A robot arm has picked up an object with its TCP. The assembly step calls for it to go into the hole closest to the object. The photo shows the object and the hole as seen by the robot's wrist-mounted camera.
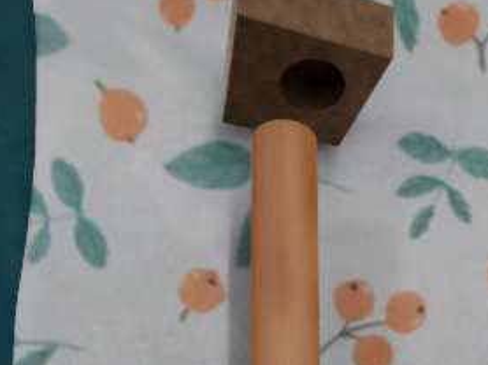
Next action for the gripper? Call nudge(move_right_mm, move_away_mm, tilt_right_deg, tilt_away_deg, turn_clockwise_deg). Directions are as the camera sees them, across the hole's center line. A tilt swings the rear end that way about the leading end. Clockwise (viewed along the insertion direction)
nudge(11.5, 2.9, -1, 0, 0)
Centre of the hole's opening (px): [312, 86]
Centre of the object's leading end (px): [284, 139]
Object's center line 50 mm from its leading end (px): [285, 262]
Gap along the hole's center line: 24.4 mm
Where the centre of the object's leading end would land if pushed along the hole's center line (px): [284, 80]
